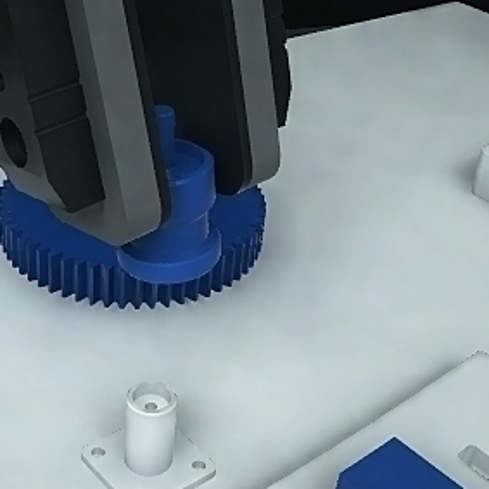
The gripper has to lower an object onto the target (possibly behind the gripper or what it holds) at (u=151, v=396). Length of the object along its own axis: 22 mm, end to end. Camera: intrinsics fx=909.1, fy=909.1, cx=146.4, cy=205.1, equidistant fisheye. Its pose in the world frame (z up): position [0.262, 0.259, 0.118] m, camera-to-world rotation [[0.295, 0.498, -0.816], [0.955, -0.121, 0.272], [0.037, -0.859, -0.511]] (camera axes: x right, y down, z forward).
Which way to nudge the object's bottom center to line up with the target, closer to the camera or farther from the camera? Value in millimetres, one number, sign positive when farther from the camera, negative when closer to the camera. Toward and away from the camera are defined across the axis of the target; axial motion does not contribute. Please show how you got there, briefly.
Bottom at [169, 255], target at [151, 396]
Gap along the axis ≈ 29.0 mm
Pushed straight on, it lands at [159, 406]
Its miss has a component of 9.2 px closer to the camera
Scale that way ≈ 4.23 px/mm
Offset = 9.2 / 4.23 = 2.2 mm
Answer: 2.2
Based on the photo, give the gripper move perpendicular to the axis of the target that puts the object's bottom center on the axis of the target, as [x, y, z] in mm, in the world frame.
[-2.5, -0.6, 0.0]
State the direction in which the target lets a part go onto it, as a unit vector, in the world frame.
[0.00, 0.00, -1.00]
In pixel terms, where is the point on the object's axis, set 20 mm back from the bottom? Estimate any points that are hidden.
[161, 127]
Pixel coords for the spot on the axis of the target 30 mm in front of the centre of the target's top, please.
[160, 240]
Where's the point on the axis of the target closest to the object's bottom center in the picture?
[159, 246]
